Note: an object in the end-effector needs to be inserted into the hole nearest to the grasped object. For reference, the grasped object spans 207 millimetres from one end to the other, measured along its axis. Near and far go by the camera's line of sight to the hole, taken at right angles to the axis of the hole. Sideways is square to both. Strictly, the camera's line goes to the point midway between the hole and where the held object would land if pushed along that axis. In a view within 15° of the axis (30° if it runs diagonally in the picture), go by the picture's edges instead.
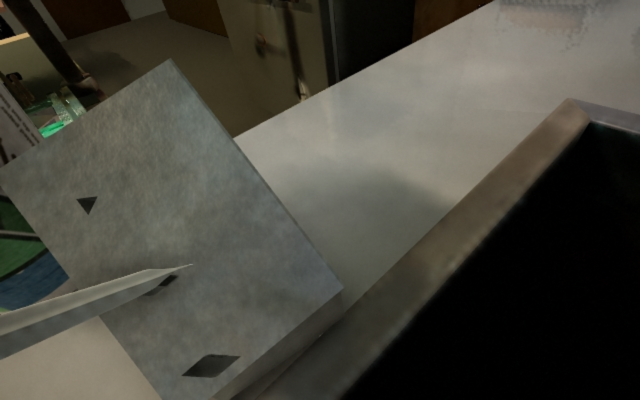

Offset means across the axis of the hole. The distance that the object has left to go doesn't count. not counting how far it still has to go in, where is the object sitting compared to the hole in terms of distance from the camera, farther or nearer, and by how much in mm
nearer, 7 mm

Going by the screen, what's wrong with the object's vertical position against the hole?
It's high

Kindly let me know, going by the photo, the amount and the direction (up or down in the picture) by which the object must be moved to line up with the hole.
Down, 1 mm

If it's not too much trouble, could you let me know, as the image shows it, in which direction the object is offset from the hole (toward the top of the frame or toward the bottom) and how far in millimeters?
Toward the top of the frame, 1 mm
